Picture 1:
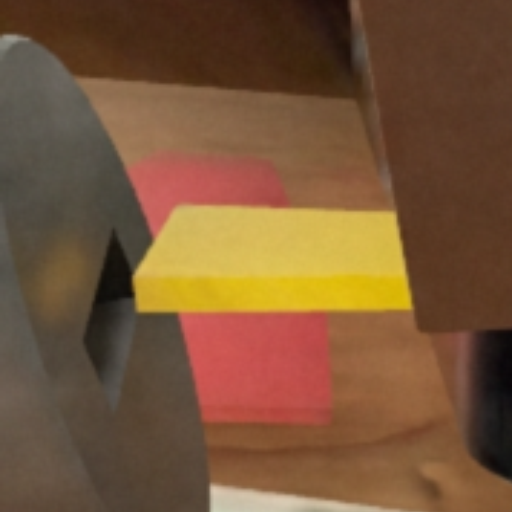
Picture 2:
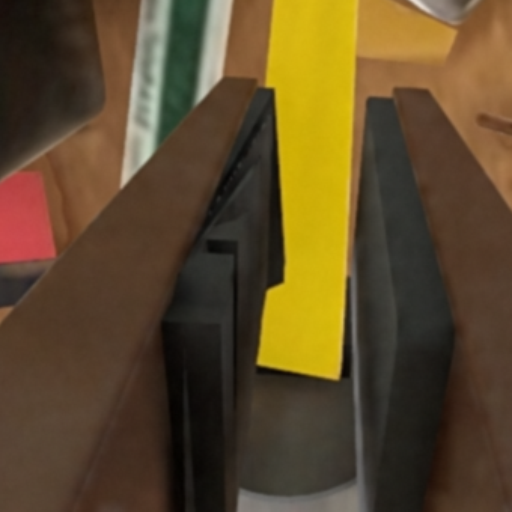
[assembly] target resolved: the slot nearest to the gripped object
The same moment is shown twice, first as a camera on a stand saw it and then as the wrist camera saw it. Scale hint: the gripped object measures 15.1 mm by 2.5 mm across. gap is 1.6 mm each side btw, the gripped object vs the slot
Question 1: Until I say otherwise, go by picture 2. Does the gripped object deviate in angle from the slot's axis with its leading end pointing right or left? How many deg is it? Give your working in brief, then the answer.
Leading end at [289, 364]
50 mm back along its center line: [315, 30]
If it were straight, that would be at [268, 55]
The difference has a component of 52.2 px right
At about 9.04 px/mm, that's 52.2 / 9.04 = 5.8 mm
Its rear end leans asin(5.8 / 50) = 7° that way, so its leading end points left
Final answer: Left, 7°

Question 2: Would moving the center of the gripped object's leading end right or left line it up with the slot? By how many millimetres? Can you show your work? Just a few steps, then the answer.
Leading end at [289, 364], slot at [293, 358]
Gap along the axis ≈ 4.3 mm
Pushed straight in, it lands at [290, 381]
Its miss has a component of 4.5 px left
Scale that way ≈ 6.43 px/mm
Offset = 4.5 / 6.43 = 0.7 mm
Final answer: Right, 0.7 mm

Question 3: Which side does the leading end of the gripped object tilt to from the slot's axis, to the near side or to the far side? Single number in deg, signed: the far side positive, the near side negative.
-11

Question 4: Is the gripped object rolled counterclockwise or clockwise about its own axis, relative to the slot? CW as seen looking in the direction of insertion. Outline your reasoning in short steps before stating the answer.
Across its leading end, its midline runs from [240, 355] to [339, 373]
Matched to the slot, that would run from [239, 358] to [340, 369]
So it's rolled about 6° clockwise
Final answer: Clockwise

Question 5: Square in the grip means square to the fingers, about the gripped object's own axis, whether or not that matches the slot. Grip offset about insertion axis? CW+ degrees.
+7°

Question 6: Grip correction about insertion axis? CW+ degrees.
-7°

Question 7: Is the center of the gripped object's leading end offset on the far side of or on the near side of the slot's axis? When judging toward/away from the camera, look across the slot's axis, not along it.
Near side

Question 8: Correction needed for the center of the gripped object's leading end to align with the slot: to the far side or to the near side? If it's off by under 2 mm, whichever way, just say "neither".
Far side
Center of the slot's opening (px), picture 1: [114, 317]
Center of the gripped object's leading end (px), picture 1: [157, 255]
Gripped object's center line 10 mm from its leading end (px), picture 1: [309, 258]
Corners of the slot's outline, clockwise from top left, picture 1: [113, 226], [141, 295], [115, 415], [82, 341]
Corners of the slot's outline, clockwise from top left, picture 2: [239, 340], [351, 345], [351, 378], [232, 373]
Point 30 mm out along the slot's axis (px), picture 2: [284, 213]
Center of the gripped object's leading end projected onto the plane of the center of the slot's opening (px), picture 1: [93, 268]

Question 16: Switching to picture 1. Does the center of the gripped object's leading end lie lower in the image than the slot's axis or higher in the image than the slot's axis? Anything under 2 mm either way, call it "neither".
Higher
